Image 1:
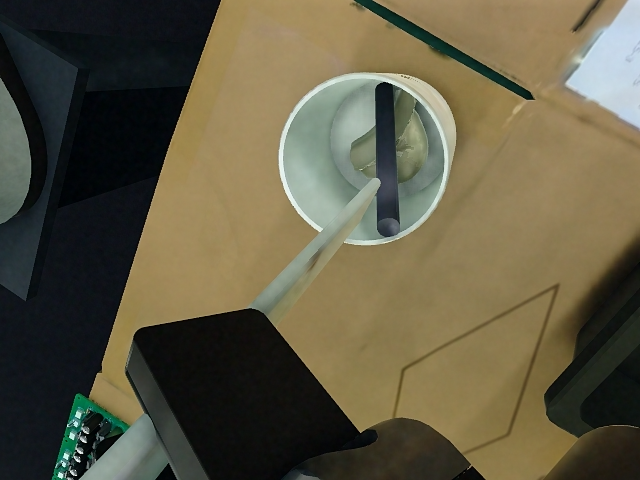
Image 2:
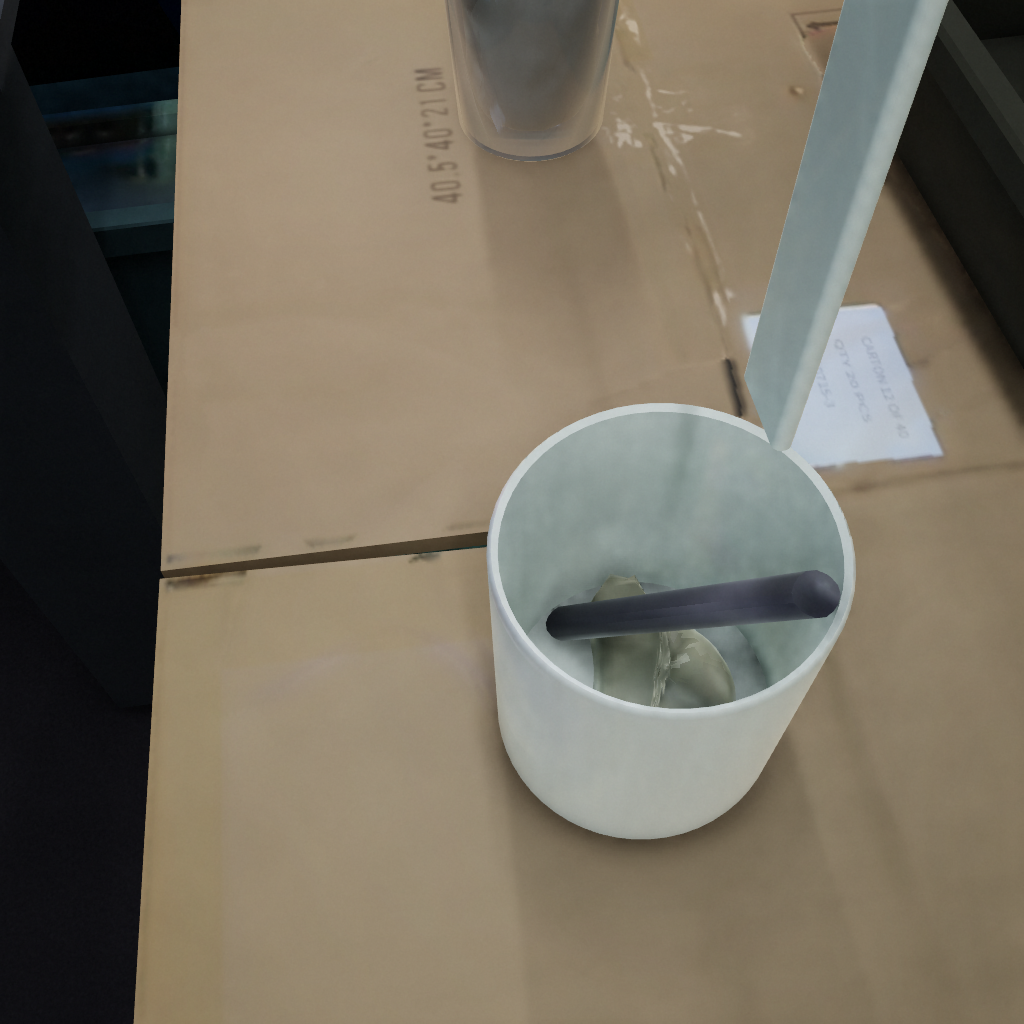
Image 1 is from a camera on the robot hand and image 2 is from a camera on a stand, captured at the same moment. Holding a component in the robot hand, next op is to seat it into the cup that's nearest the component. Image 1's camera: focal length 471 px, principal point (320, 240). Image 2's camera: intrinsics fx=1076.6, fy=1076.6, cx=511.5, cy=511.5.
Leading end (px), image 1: (365, 201)
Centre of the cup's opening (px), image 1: (359, 163)
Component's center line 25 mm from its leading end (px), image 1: (348, 220)
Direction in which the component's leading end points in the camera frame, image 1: [0.31, -0.33, 0.89]
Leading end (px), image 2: (766, 411)
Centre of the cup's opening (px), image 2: (669, 544)
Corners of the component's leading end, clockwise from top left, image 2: (741, 372), (761, 369), (792, 452), (771, 455)
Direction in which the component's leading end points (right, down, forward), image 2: [0.02, 0.54, 0.84]
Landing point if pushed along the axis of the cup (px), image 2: (729, 533)
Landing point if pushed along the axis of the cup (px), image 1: (385, 177)
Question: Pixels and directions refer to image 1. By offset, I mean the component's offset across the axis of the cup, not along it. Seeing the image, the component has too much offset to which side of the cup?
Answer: The right
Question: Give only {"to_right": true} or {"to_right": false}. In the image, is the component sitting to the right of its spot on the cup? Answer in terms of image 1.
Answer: {"to_right": true}
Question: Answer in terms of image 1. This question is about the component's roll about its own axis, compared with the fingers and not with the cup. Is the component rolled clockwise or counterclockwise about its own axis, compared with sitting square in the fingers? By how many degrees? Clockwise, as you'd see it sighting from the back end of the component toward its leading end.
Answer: 2° clockwise
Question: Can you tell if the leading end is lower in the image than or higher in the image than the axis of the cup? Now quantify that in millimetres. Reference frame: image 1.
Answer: 5.8 mm lower
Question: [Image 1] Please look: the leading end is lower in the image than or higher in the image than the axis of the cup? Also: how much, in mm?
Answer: 5.8 mm lower
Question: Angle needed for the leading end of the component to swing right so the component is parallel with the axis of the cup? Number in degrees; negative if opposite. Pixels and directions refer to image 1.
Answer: -1
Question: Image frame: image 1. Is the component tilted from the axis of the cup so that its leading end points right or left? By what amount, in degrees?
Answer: 1° right
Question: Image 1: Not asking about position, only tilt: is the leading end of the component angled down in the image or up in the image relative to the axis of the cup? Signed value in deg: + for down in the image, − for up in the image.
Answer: 0
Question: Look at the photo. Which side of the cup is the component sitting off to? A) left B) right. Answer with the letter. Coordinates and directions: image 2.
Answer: B
